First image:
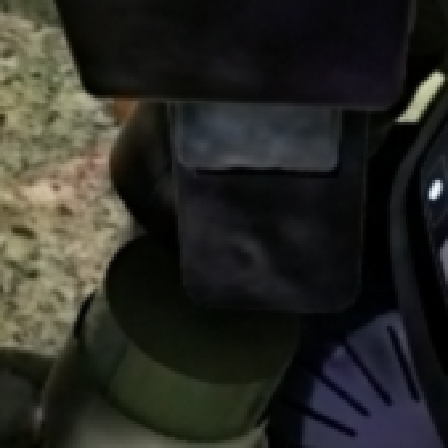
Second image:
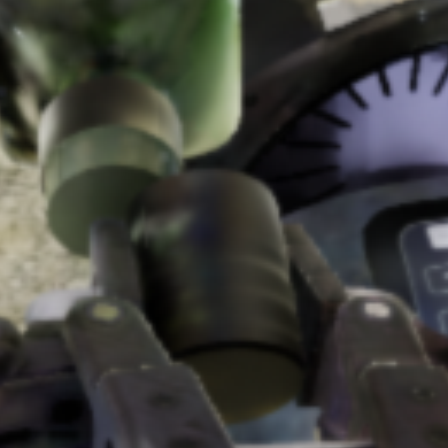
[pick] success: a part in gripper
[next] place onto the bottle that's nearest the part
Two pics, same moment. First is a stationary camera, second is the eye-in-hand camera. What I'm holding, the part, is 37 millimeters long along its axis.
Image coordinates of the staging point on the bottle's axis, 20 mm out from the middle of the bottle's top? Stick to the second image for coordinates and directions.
(116, 291)
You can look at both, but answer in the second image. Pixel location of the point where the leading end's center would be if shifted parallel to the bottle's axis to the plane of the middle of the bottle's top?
(198, 206)
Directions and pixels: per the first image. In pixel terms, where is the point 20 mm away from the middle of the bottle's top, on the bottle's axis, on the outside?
(257, 193)
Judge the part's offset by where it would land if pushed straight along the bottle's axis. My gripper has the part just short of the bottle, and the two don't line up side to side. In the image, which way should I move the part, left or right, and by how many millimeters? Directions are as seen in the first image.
Right, 5.7 mm
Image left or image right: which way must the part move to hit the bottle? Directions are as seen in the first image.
Image right
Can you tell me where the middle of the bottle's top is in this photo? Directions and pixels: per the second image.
(113, 216)
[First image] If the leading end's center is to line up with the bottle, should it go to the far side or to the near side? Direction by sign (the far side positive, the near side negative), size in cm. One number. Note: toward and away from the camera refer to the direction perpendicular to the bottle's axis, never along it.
-1.63
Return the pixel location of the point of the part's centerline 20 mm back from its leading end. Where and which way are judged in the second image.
(211, 306)
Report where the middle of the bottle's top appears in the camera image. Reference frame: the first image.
(203, 303)
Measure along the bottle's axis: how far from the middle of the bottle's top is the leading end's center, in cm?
0.45 cm
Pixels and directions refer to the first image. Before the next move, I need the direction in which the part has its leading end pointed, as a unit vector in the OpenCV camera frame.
[-0.39, 0.66, 0.64]
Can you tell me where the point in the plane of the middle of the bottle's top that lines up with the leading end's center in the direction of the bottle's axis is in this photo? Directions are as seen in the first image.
(199, 216)
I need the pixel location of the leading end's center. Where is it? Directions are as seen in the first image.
(209, 194)
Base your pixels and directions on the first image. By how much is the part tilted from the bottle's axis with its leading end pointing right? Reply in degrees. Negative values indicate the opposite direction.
-6
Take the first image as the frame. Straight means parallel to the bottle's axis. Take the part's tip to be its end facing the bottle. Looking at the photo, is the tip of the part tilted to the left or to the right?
To the left.
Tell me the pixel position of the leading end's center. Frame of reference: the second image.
(200, 221)
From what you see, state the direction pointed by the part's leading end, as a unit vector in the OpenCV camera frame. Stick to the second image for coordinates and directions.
[0.02, -0.79, 0.61]
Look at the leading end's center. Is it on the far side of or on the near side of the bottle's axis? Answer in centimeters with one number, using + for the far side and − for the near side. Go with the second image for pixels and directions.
-0.07
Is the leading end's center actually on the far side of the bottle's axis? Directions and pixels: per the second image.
No
